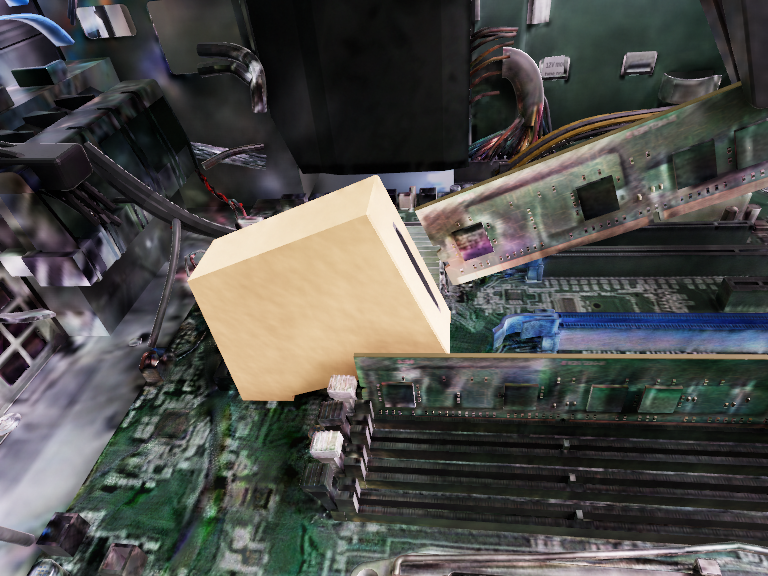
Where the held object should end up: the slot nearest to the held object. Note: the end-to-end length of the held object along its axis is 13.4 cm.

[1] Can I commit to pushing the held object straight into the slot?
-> No. Move the held object 4.6 mm down in the image and 7.6 mm closer to the camera. Then slide it straight in.

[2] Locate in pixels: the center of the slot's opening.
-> x=418, y=270

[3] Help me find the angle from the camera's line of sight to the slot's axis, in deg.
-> 73.6

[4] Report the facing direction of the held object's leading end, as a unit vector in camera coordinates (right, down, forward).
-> [-0.89, 0.30, 0.34]

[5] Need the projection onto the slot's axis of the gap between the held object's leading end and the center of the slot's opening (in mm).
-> 4.8

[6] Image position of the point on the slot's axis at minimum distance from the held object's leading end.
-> x=433, y=265

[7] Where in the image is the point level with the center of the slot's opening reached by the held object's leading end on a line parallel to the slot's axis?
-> x=420, y=253
